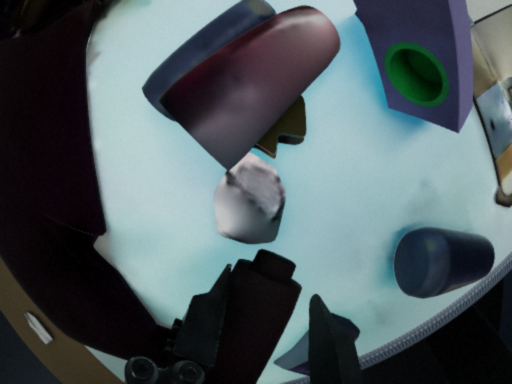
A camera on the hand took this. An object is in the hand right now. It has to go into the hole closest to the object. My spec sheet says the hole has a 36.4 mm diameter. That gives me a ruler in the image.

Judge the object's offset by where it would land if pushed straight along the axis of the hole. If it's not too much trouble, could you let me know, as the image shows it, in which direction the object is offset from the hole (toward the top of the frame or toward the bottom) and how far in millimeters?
Toward the bottom of the frame, 11 mm
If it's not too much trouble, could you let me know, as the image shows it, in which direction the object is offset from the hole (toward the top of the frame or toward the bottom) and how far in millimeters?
Toward the bottom of the frame, 11 mm
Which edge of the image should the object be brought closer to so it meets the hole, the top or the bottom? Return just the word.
top
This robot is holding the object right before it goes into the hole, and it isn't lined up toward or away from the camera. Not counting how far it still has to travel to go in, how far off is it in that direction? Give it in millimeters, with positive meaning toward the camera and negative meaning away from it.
-4 mm
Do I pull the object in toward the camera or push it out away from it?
Pull it in toward the camera, 4 mm.
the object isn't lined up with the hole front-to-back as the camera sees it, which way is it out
back, away from the camera
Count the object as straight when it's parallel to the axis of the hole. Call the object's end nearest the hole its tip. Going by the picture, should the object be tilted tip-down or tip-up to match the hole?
tip-down
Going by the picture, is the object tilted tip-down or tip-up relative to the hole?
tip-up
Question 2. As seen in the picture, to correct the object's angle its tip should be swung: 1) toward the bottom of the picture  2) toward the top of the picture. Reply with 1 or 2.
1
